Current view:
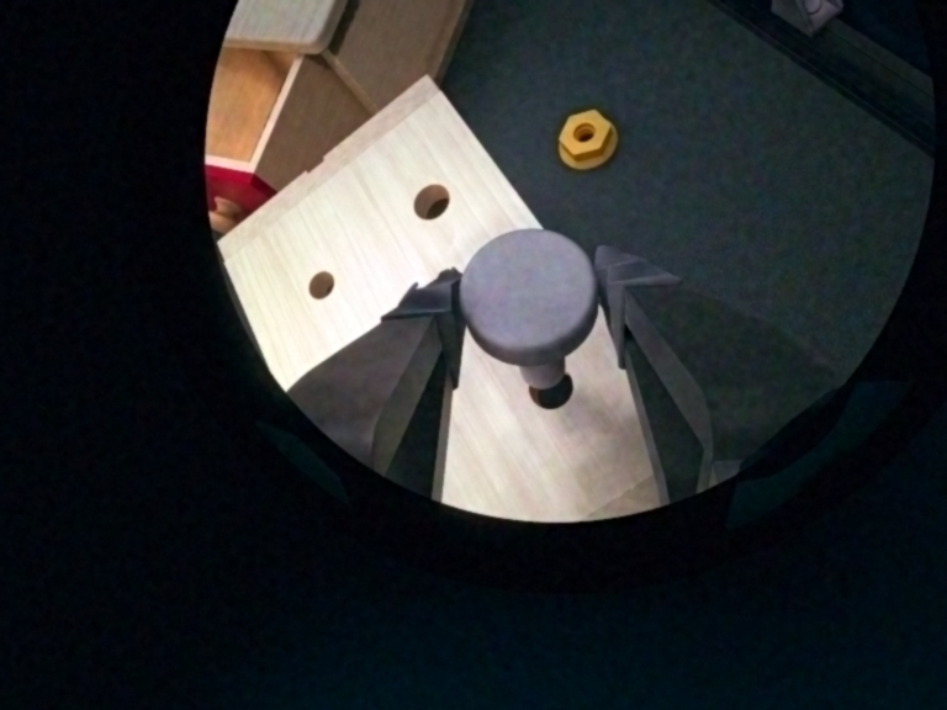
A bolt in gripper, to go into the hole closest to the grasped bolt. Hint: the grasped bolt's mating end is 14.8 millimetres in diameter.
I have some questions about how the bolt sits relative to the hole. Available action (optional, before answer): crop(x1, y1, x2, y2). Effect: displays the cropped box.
crop(450, 270, 610, 430)
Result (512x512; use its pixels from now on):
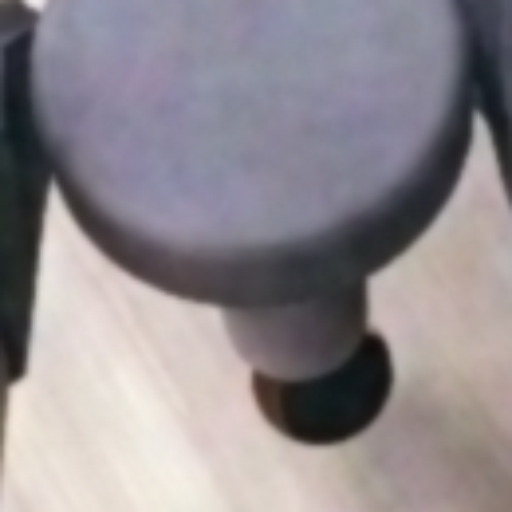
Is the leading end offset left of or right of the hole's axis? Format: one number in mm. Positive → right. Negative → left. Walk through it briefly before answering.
Leading end at (296, 314), hole at (321, 374)
Gap along the axis ≈ 19.1 mm
Pushed straight in, it lands at (340, 355)
Its miss has a component of 19.1 px right
Scale that way ≈ 9.02 px/mm
Offset = 19.1 / 9.02 = 2.1 mm
Answer: +2.1
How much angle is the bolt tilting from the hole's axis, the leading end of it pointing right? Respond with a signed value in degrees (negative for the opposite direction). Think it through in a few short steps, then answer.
Leading end at (296, 314)
50 mm back along its center line: (251, 80)
If it were straight, that would be at (133, 161)
The difference has a component of 114.7 px right
At about 12.5 px/mm, that's 114.7 / 12.5 = 9.2 mm
Its back end leans asin(9.2 / 50) = 11° that way, so its leading end points left
Answer: -11
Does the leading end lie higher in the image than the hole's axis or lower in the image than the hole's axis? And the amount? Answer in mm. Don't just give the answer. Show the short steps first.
Leading end at (296, 314), hole at (321, 374)
Gap along the axis ≈ 19.1 mm
Pushed straight in, it lands at (340, 355)
Its miss has a component of 17.6 px up in the image
Scale that way ≈ 8.95 px/mm
Offset = 17.6 / 8.95 = 2.0 mm
Answer: 2.0 mm higher
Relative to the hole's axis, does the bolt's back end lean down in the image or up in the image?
up
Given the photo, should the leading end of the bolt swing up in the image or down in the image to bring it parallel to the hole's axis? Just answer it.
up
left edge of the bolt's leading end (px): (224, 315)
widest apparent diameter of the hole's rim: 143 px
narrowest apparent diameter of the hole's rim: 136 px
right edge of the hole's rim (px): (392, 368)
